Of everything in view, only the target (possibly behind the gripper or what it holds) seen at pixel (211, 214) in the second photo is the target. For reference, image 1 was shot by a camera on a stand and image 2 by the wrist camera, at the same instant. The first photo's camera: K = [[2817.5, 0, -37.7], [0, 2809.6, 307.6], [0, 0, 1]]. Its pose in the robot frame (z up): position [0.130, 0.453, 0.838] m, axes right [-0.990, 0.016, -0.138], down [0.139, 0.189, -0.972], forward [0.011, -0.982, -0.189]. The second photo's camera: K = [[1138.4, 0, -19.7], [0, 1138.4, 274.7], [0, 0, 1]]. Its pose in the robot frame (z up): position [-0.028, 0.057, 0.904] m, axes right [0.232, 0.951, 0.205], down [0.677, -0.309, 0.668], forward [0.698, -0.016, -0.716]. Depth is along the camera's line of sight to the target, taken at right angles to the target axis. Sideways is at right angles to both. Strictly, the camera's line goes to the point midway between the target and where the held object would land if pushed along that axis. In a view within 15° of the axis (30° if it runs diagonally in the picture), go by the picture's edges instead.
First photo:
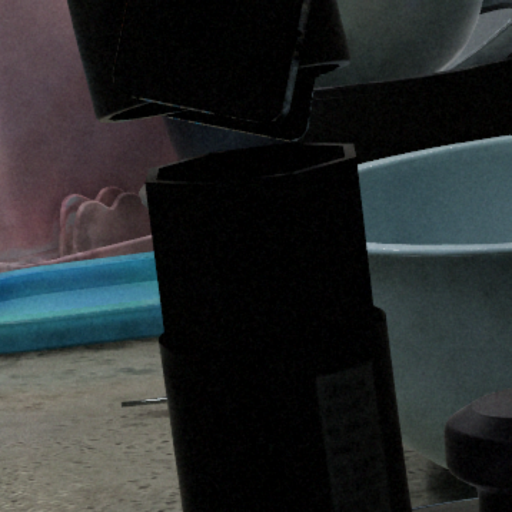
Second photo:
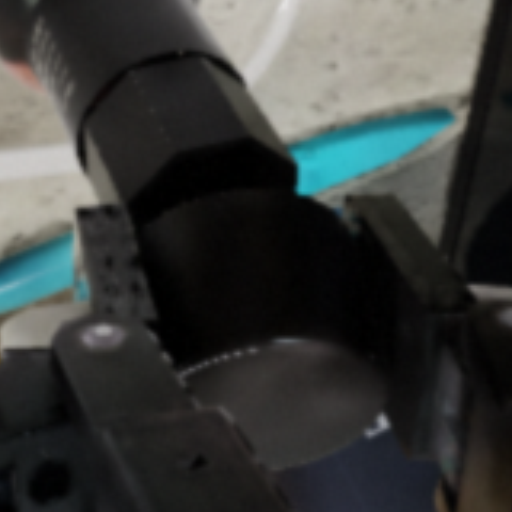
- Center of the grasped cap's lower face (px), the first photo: [223, 92]
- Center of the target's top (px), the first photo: [249, 162]
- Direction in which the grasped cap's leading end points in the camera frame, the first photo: [0.22, 0.98, -0.02]
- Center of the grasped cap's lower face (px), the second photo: [231, 267]
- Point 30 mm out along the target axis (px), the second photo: [290, 357]
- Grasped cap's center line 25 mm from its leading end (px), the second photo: [261, 411]
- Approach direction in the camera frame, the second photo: [-0.20, -0.67, 0.72]
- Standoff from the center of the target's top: 0.0095 m
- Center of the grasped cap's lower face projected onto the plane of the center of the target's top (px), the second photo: [209, 226]
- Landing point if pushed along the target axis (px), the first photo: [232, 164]
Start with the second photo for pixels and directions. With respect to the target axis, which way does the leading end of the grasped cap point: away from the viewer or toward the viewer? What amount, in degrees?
Toward, 1°
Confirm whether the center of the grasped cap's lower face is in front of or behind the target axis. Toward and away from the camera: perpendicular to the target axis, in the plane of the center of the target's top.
Behind
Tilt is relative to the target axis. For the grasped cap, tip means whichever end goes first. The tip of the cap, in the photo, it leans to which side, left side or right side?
right
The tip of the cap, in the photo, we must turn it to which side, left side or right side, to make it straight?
left
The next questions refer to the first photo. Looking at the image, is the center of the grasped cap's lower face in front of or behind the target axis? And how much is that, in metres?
Behind, 0.0003 m
